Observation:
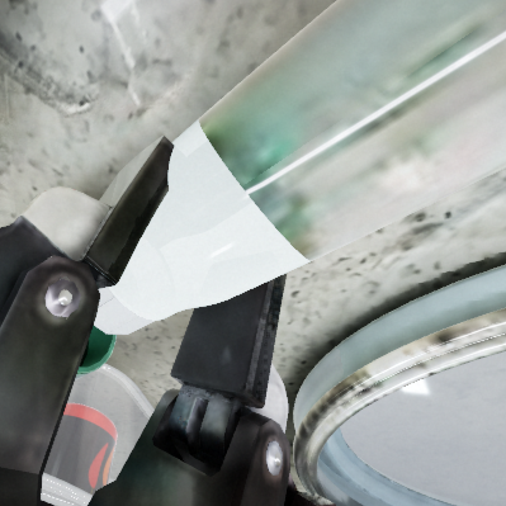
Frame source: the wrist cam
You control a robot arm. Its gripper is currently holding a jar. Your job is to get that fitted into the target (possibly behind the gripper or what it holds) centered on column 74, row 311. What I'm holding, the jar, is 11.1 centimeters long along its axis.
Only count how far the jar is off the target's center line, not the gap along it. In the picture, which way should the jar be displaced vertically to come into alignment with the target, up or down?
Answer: Down

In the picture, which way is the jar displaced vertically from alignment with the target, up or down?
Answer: Up

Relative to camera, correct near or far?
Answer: Near

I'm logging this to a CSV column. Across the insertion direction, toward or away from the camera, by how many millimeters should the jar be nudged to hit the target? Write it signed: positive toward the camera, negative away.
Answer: 3.7

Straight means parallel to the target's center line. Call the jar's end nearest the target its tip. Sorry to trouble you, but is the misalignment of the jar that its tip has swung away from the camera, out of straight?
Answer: Yes

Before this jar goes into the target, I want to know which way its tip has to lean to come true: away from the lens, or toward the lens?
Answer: Toward the lens
